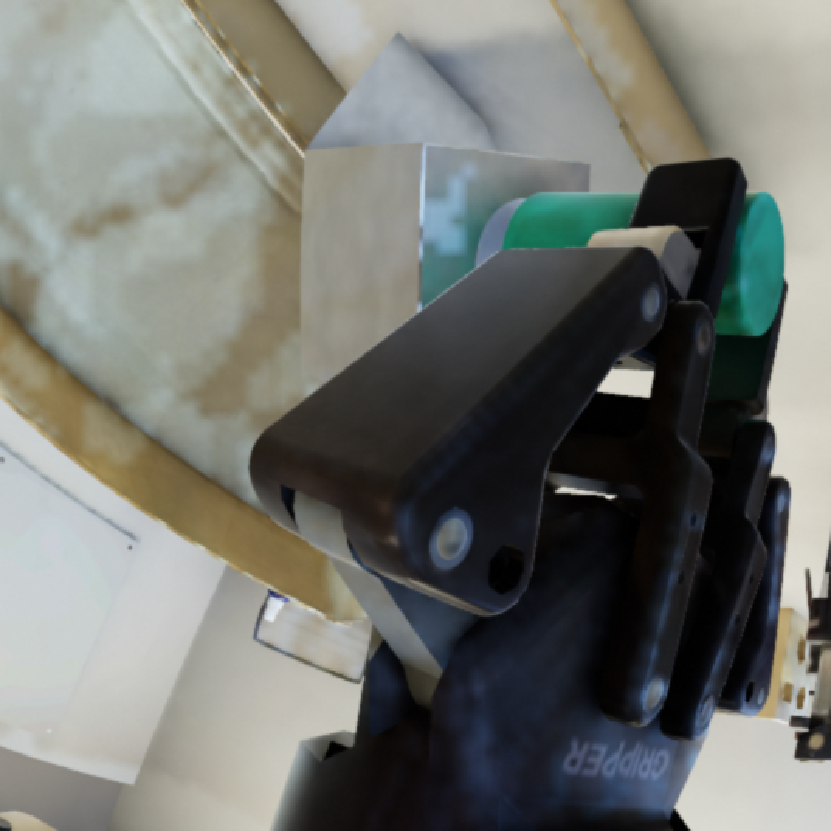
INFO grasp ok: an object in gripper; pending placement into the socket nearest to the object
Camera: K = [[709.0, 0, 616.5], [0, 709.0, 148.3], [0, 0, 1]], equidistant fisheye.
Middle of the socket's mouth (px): (521, 261)
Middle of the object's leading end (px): (540, 254)
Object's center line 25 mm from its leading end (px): (625, 259)
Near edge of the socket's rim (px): (475, 256)
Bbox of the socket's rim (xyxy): [475, 198, 561, 323]
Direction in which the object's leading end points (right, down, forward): [-0.86, 0.03, 0.50]
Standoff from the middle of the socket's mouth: 6.5 mm
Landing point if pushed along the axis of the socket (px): (521, 252)
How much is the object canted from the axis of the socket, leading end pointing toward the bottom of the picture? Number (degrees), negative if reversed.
1
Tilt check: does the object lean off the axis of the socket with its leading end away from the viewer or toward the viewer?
Toward
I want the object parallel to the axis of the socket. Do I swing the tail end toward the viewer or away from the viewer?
Toward
